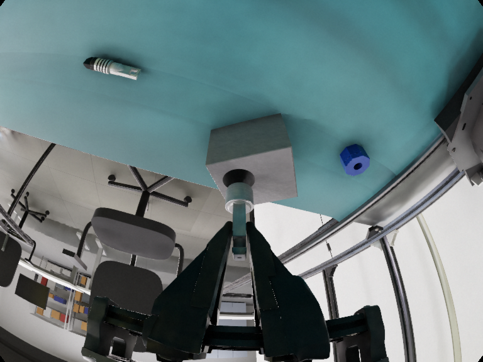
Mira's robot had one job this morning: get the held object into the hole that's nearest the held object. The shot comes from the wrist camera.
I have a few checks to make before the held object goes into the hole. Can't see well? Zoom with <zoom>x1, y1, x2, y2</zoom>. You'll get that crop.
<zoom>190, 130, 350, 290</zoom>
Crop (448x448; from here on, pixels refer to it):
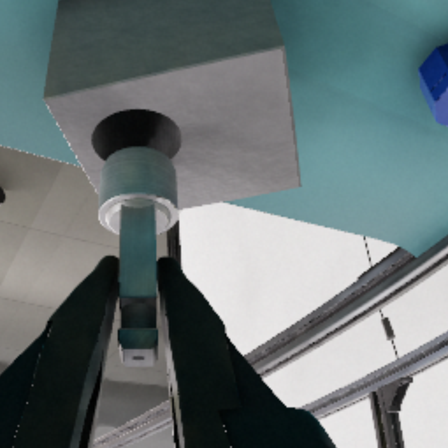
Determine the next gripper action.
It's lined up and straight, so push it straight in.
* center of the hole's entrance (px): (136, 141)
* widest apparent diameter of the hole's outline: 91 px
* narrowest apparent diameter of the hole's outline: 60 px
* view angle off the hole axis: 48°
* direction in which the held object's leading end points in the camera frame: [-0.01, -0.76, 0.65]
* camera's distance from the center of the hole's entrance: 17.0 cm
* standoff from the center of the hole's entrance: 10.5 mm
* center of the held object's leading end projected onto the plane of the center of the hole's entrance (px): (137, 140)
